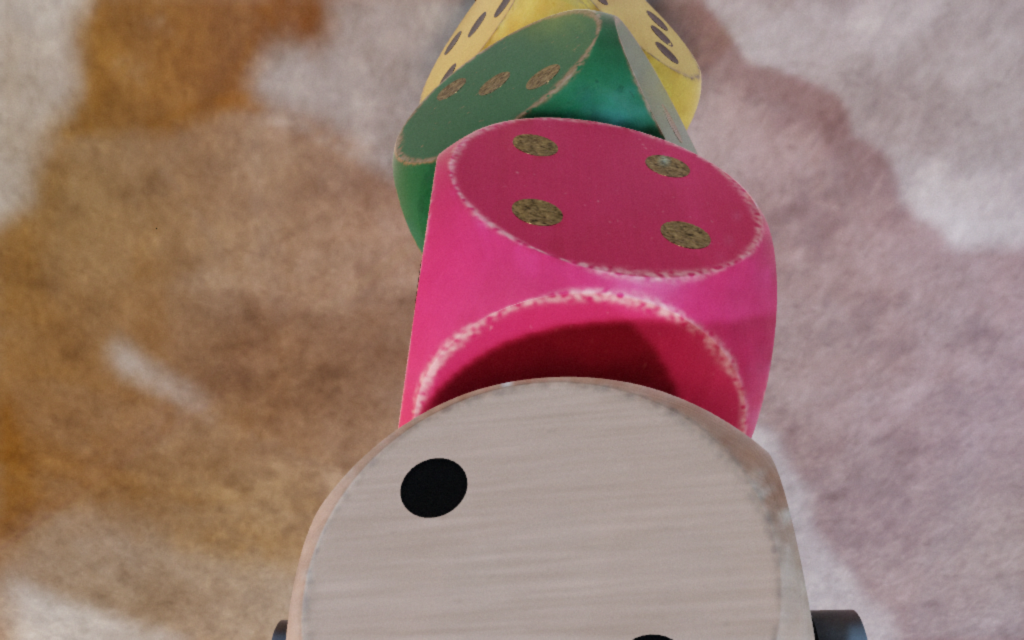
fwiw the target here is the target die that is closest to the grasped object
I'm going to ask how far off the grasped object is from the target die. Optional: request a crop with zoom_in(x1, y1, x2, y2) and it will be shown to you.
zoom_in(300, 50, 890, 640)
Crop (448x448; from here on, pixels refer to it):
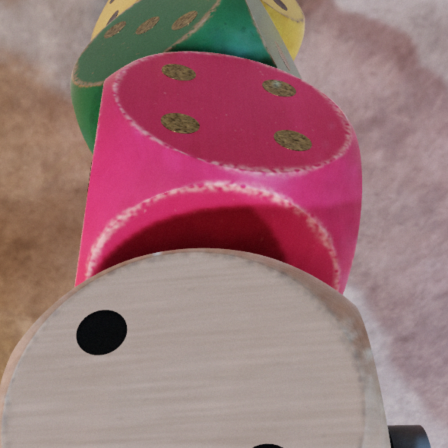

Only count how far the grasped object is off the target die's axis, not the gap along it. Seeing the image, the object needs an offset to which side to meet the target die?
The right

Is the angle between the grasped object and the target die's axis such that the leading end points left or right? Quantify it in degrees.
0 degrees

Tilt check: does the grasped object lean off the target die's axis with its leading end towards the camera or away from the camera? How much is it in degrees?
towards, 13 degrees

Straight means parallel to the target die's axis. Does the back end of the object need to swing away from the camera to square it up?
No

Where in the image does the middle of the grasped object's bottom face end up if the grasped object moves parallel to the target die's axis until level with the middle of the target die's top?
(197, 289)

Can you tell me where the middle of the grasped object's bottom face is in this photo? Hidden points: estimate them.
(199, 330)

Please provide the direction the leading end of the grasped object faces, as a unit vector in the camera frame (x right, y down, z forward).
[0.01, -0.75, 0.66]
